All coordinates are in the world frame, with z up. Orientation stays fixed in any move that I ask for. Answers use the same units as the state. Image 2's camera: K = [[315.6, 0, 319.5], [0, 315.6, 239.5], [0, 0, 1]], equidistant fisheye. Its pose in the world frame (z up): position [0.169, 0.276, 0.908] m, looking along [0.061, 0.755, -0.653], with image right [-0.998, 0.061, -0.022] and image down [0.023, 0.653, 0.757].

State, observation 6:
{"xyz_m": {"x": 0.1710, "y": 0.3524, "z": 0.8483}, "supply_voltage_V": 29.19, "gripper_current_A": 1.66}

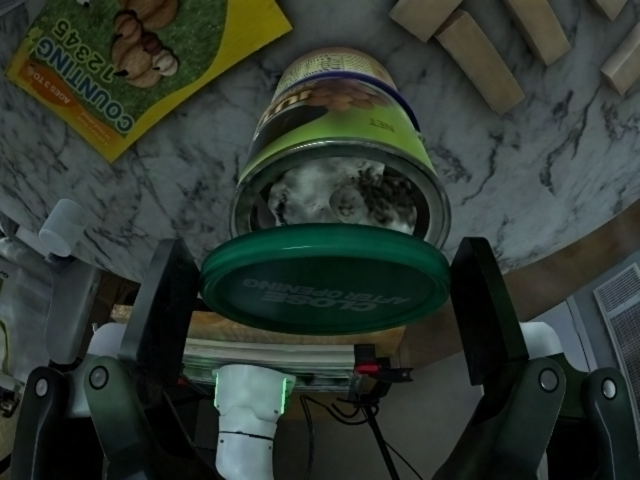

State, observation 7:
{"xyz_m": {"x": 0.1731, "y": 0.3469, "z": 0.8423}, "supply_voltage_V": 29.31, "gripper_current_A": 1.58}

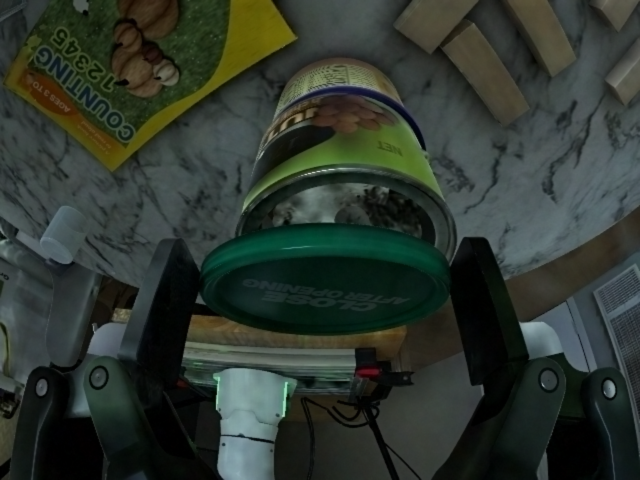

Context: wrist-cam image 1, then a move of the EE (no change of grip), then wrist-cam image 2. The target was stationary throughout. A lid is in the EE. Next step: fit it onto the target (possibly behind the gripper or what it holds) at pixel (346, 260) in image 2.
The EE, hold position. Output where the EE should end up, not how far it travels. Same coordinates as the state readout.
{"x": 0.1731, "y": 0.3469, "z": 0.8423}

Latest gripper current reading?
1.58 A

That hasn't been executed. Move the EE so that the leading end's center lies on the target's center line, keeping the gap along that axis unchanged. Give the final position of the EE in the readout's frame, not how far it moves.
{"x": 0.1653, "y": 0.3469, "z": 0.8423}
